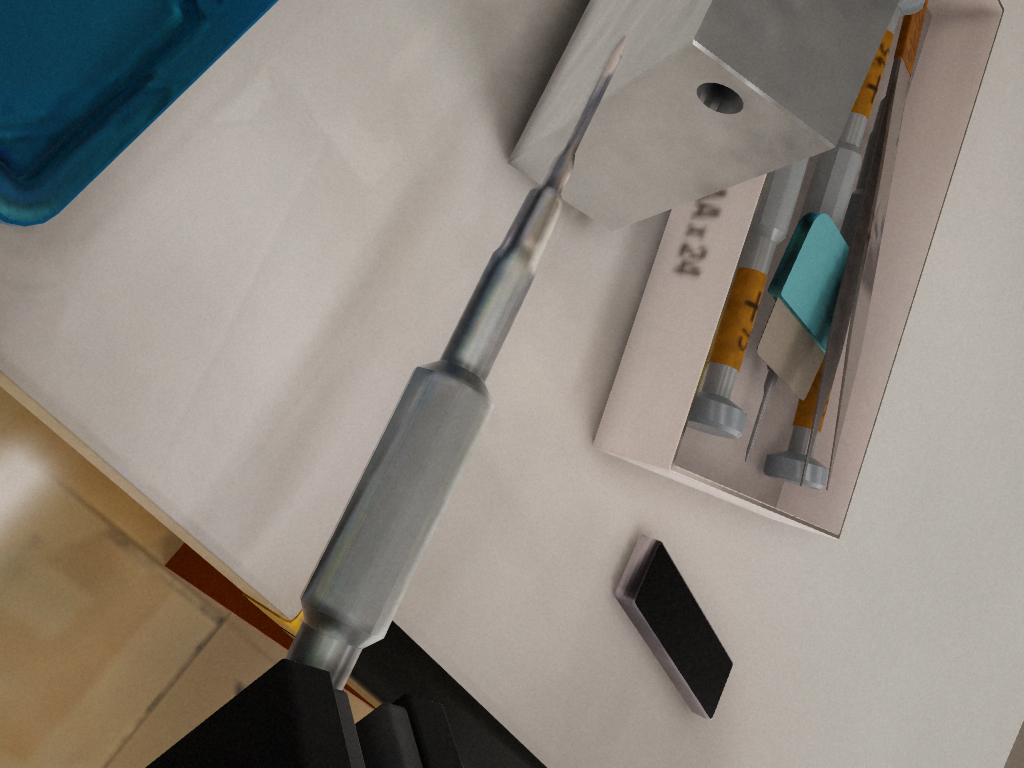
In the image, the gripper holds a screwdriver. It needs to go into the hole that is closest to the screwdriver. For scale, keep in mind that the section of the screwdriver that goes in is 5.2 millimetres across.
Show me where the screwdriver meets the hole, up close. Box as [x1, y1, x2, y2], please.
[470, 0, 810, 340]
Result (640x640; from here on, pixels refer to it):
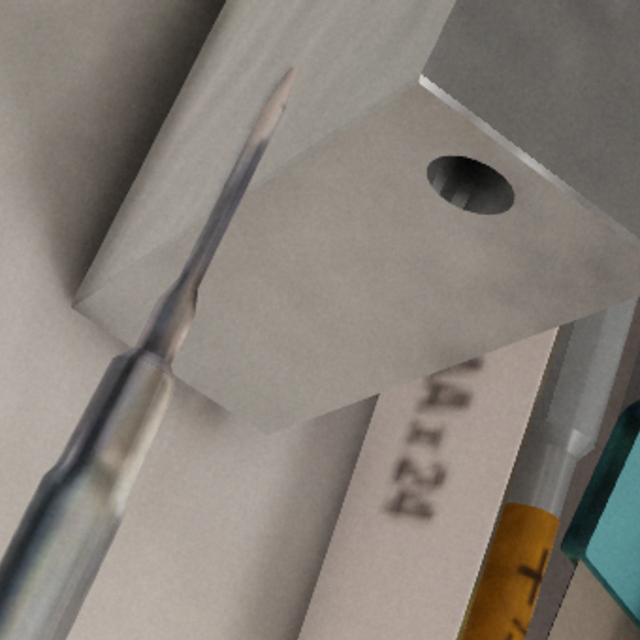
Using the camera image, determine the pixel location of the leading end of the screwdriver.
(293,69)
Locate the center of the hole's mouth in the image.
(470,185)
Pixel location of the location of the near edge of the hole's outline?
(484,163)
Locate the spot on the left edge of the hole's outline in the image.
(427,165)
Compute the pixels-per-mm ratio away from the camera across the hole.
7.1
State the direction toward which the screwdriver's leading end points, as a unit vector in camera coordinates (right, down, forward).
[0.42, -0.89, 0.20]
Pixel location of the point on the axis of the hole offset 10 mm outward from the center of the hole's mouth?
(419,294)
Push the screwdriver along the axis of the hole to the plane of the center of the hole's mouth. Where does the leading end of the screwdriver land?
(300,54)
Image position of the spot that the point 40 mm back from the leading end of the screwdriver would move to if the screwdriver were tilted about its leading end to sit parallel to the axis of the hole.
(59,539)
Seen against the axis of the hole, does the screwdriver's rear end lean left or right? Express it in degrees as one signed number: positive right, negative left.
0
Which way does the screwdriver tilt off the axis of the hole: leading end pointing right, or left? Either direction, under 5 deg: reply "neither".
neither
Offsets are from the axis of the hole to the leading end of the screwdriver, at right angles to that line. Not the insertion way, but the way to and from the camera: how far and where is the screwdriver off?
6.2 mm too close to the camera
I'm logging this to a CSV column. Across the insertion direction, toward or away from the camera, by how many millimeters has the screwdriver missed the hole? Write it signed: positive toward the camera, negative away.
6.2
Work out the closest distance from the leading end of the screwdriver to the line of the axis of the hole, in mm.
16.9 mm
